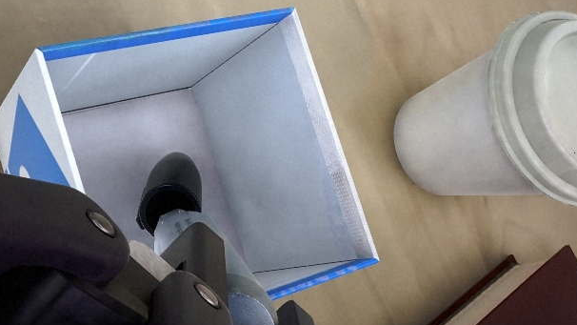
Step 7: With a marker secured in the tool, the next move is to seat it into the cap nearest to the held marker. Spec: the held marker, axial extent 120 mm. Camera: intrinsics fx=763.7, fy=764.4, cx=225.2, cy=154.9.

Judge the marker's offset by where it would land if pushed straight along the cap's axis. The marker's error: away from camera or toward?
Toward the camera.

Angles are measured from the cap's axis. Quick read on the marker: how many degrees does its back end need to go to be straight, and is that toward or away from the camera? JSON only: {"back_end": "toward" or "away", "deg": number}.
{"back_end": "away", "deg": 15}

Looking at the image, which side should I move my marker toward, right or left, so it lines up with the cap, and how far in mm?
Left, 3.6 mm
